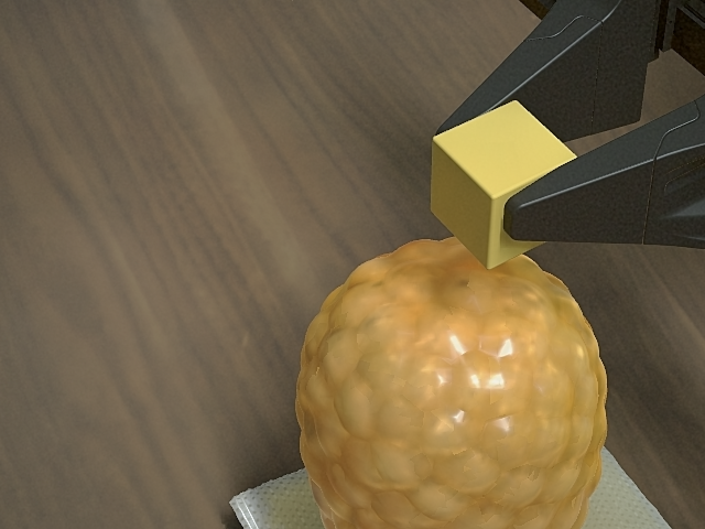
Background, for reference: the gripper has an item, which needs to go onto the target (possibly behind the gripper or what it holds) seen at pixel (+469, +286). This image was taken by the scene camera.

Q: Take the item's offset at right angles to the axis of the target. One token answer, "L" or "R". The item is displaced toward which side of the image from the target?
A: R
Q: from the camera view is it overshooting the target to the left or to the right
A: to the right
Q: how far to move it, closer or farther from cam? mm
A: closer, 2.0 mm
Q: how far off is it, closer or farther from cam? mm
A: farther, 2.0 mm
